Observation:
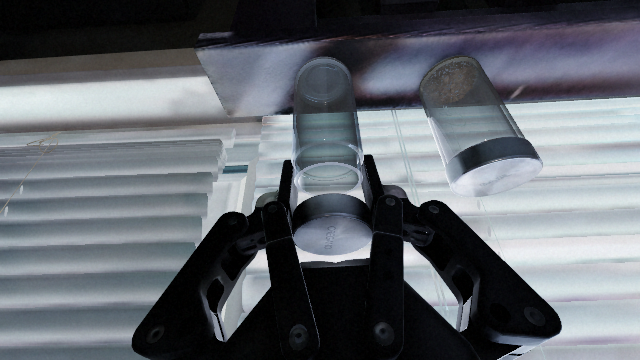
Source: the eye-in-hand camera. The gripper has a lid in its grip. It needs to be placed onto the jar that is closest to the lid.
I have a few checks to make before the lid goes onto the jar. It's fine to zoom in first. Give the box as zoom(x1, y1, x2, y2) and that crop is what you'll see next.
zoom(260, 150, 390, 280)
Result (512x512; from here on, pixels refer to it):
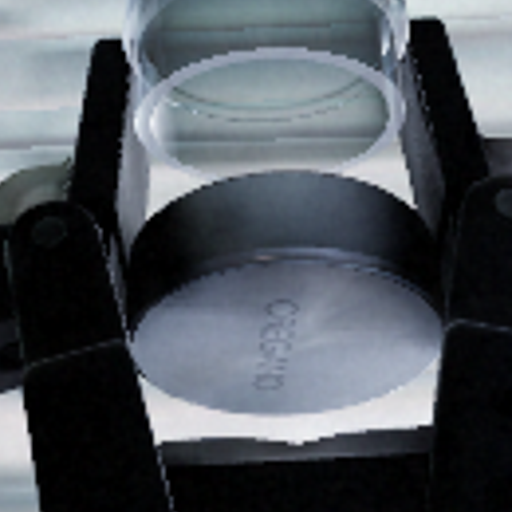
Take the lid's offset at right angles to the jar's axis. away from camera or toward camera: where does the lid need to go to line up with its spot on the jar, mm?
toward camera, 12.7 mm
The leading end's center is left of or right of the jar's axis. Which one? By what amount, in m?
0.0006 m right
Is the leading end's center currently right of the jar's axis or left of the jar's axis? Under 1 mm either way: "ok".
ok
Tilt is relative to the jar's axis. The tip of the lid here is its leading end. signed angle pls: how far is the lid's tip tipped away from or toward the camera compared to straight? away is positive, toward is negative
+11°
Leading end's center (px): [281, 264]
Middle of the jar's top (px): [270, 125]
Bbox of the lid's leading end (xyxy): [128, 168, 435, 339]
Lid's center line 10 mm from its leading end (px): [285, 325]
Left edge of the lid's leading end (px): [129, 272]
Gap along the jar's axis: 0.0160 m
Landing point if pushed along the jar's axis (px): [276, 167]
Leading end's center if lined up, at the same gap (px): [275, 228]
